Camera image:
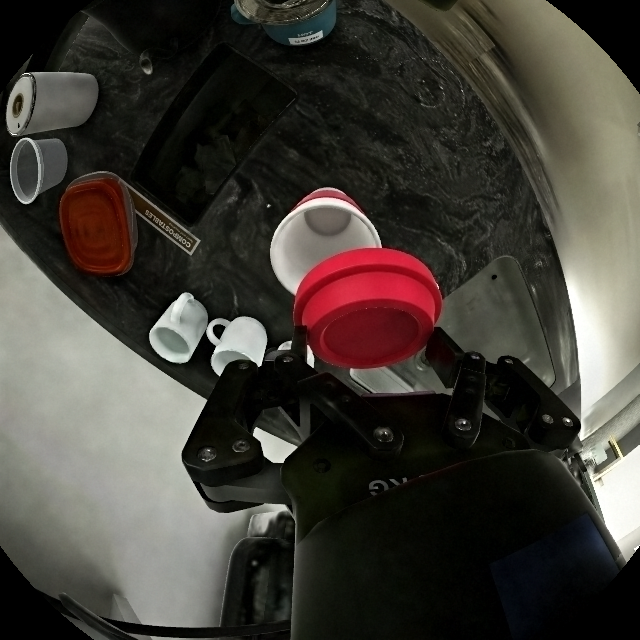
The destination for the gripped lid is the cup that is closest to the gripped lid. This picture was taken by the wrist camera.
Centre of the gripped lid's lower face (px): (366, 303)
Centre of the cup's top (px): (326, 258)
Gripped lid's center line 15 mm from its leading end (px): (369, 321)
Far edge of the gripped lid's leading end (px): (366, 341)
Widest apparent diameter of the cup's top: 112 px
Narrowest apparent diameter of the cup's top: 102 px
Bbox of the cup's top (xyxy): [270, 202, 382, 305]
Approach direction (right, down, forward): [0.04, -0.59, 0.81]
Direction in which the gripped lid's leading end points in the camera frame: [0.00, -0.80, 0.60]
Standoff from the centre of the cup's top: 47.5 mm
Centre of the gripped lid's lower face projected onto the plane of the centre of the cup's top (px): (360, 271)

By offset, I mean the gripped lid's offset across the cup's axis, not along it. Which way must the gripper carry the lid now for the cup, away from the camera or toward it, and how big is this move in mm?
Toward the camera, 14.9 mm.

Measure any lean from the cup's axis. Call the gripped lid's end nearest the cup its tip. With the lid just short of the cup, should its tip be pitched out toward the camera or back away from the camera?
Back away from the camera

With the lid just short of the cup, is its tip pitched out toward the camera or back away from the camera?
Out toward the camera

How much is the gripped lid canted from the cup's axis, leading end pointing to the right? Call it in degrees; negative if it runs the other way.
0
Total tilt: 17 degrees
